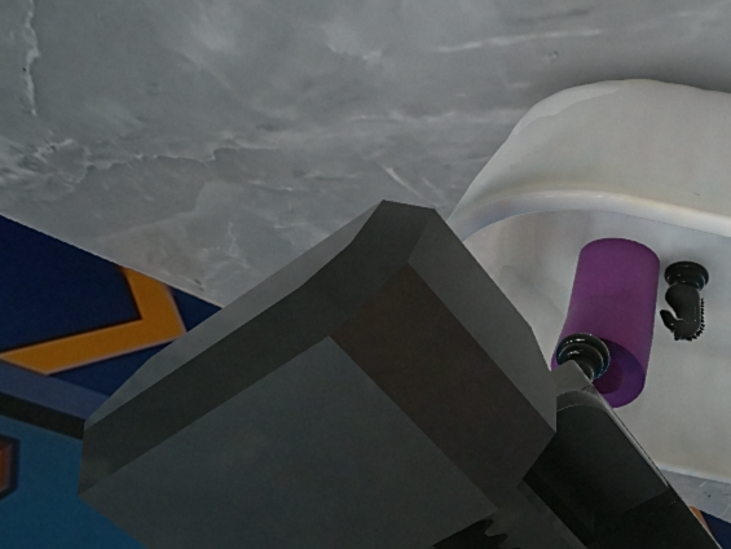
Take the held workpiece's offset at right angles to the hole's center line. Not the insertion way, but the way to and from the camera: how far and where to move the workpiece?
12 mm farther from the camera
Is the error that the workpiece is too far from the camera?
No
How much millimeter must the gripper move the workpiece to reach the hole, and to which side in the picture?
7 mm to the right
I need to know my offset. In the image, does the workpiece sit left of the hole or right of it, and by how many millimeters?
Left of it, 7 mm
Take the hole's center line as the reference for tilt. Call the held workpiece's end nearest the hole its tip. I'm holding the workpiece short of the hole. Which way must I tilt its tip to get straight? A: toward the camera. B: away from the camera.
A
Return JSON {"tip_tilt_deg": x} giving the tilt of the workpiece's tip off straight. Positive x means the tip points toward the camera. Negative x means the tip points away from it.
{"tip_tilt_deg": -3}
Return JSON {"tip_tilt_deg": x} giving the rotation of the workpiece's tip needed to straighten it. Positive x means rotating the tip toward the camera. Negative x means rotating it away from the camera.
{"tip_tilt_deg": 3}
